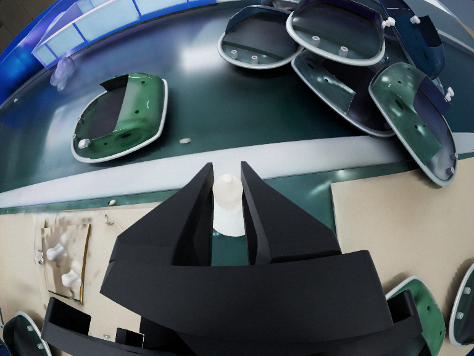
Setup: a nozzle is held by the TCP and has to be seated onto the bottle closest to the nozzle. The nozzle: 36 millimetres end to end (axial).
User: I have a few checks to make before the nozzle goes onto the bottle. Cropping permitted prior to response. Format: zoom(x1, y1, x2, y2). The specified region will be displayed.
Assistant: zoom(190, 130, 290, 230)
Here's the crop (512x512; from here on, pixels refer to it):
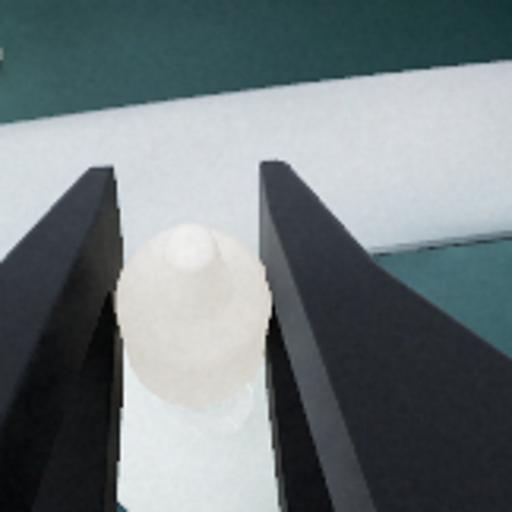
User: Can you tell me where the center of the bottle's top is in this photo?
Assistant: [199, 379]
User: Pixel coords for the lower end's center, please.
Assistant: [195, 338]
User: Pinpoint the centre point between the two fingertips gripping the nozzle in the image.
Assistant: [188, 206]
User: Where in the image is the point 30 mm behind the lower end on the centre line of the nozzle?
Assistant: [183, 261]
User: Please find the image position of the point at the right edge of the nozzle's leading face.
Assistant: [266, 338]
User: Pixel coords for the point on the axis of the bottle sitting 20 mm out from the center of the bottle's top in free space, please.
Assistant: [180, 350]
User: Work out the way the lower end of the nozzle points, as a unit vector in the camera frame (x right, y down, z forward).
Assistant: [0.00, 0.32, 0.95]
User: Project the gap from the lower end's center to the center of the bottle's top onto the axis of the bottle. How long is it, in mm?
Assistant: Hard to tell from nearly end-on: probably 9 to 25 mm. A side view would help.
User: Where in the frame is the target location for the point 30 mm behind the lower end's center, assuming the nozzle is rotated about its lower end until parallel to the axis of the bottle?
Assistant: [156, 268]
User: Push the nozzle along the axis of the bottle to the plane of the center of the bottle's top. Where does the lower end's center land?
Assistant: [215, 372]
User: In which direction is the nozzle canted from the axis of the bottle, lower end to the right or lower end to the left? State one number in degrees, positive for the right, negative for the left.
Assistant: -5
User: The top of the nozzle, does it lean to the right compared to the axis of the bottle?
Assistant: yes
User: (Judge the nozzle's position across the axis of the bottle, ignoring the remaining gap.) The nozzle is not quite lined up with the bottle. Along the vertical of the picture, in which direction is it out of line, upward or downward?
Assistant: Upward
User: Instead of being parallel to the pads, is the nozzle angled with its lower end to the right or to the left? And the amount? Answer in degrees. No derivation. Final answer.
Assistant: right, 1°
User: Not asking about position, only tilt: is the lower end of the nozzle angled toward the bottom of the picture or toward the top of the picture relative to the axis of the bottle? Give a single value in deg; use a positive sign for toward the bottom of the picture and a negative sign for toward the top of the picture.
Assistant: 1
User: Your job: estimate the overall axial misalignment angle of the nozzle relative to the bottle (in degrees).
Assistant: 5°
